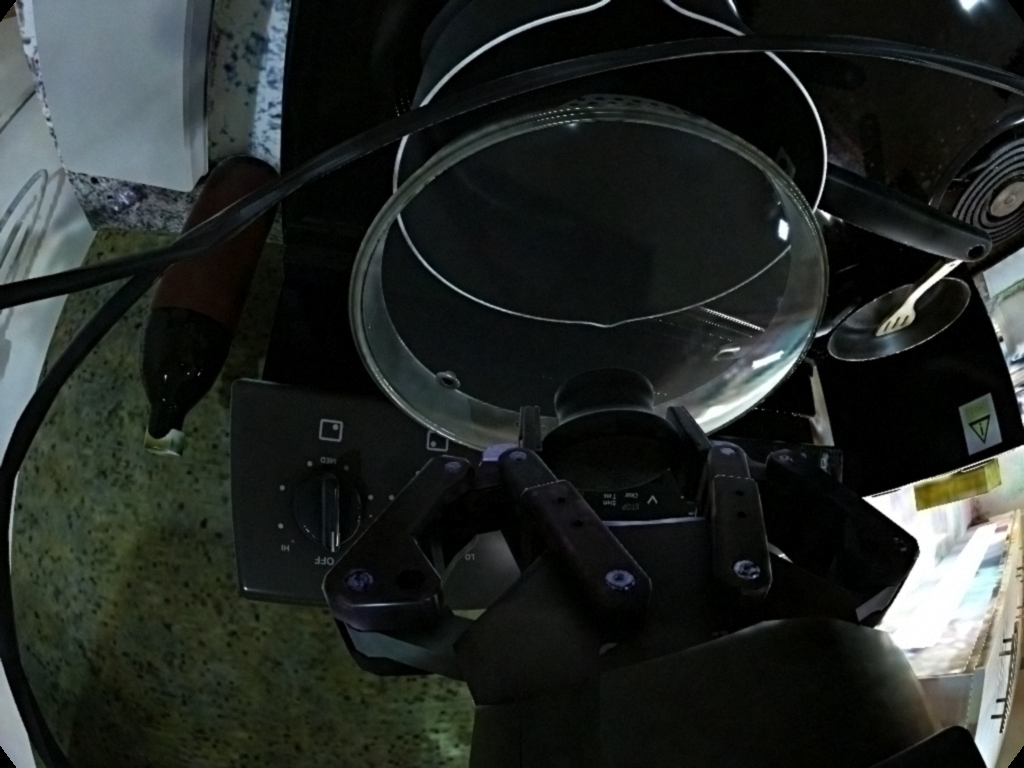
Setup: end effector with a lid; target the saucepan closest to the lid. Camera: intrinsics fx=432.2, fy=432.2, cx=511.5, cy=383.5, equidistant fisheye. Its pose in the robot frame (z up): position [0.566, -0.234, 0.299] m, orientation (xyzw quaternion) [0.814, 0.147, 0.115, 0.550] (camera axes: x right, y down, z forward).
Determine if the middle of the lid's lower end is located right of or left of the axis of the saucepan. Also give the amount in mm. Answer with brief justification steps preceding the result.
Leading end at (592, 306), saucepan at (620, 215)
Gap along the axis ≈ 35.6 mm
Pushed straight in, it lands at (583, 247)
Its miss has a component of 42.0 px left
Scale that way ≈ 2.04 px/mm
Offset = 42.0 / 2.04 = 20.6 mm
Answer: 20.6 mm left
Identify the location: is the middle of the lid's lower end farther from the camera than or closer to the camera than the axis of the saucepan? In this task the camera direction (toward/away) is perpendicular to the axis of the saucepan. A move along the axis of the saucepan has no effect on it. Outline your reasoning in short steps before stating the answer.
Leading end at (592, 306), saucepan at (620, 215)
Gap along the axis ≈ 35.6 mm
Pushed straight in, it lands at (583, 247)
Its miss has a component of 26.0 px farther from the camera
Scale that way ≈ 1.32 px/mm
Offset = 26.0 / 1.32 = 19.7 mm
Answer: Farther
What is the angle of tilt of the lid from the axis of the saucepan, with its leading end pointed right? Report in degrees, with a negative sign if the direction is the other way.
-1
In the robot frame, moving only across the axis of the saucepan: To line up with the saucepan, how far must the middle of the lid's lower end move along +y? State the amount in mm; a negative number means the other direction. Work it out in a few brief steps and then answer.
Move right ≈ 20.5 mm, along [0.79, 0.62, 0.00]
Move farther from the camera ≈ -19.6 mm, along [0.62, -0.79, 0.00]
y: 20.5 × 0.62 + -19.6 × -0.79 = 28.2 mm
Answer: 28.2
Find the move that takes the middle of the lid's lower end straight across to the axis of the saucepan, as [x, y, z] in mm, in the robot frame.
[4.1, 28.1, 0.0]
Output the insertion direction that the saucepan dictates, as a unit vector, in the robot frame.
[0.00, 0.00, -1.00]
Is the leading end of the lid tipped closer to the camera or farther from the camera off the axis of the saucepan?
Farther
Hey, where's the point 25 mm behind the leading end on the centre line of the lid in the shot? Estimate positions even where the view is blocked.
(597, 347)
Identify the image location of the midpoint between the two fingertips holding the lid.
(600, 426)
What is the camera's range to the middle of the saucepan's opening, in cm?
20.8 cm
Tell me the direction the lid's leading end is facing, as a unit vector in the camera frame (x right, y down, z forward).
[0.03, -0.81, 0.59]
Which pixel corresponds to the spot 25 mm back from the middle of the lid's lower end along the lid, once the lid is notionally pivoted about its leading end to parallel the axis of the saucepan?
(598, 355)
